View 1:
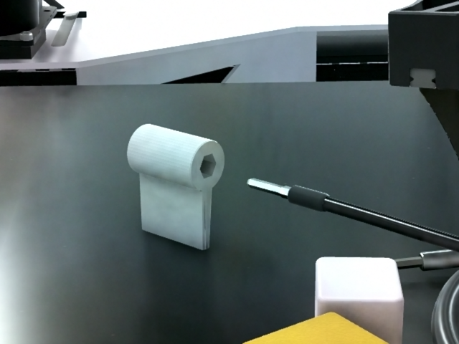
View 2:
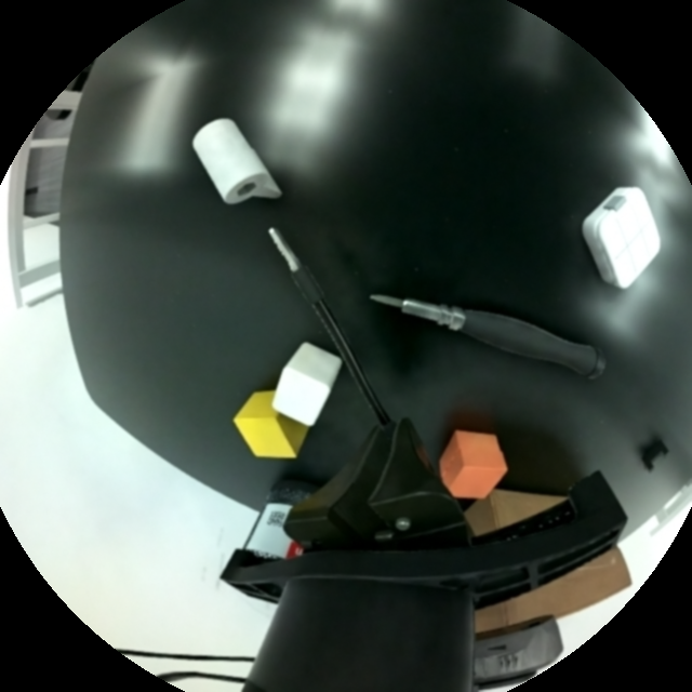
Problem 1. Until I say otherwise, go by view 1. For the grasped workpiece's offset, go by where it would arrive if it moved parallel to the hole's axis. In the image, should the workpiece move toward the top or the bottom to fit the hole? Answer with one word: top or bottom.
top
